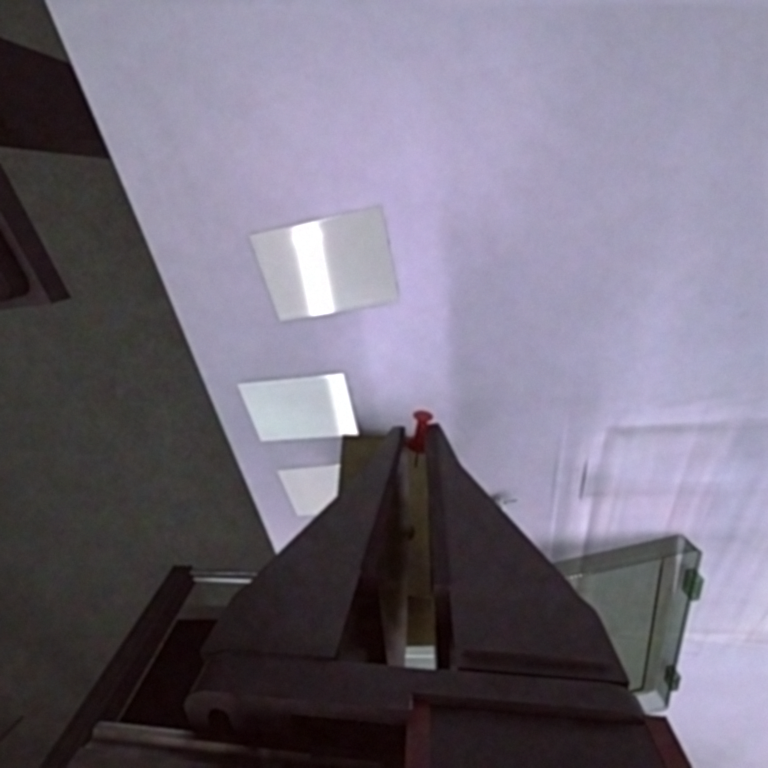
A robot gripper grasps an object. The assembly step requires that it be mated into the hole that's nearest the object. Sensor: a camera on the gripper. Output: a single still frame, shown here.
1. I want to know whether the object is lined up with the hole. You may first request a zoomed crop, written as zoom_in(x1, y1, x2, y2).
zoom_in(310, 370, 500, 560)
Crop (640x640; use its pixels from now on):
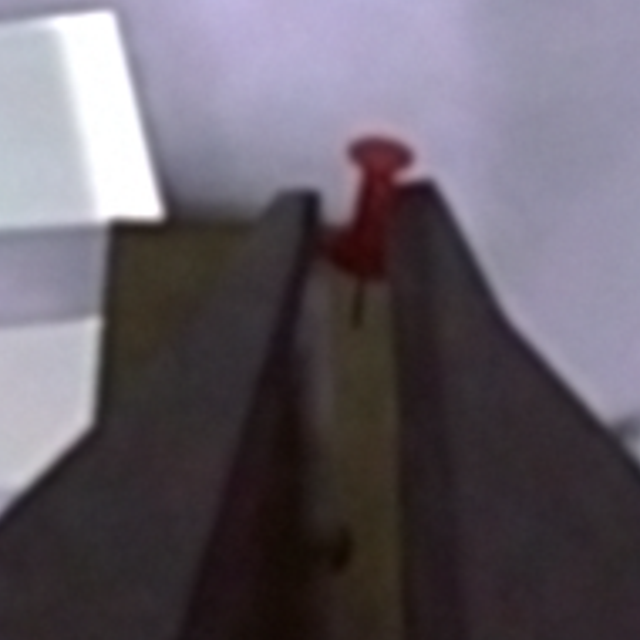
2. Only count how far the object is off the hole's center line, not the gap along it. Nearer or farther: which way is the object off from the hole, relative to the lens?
Nearer
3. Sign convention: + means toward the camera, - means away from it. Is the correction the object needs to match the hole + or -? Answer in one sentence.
The correction is -.
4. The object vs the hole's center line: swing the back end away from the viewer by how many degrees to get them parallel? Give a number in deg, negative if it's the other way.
-5
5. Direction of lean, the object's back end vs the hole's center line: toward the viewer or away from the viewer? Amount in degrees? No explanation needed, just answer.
5 deg away
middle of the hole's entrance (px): (307, 541)
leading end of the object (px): (355, 333)
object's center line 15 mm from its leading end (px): (372, 212)
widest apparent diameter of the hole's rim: 94 px
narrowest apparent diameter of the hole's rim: 77 px
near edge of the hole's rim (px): (301, 580)
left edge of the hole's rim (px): (261, 532)
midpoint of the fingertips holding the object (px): (368, 293)
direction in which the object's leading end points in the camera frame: [-0.08, 0.91, 0.40]
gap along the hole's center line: 35 mm
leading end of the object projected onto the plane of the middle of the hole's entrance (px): (322, 555)
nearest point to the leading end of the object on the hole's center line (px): (337, 320)
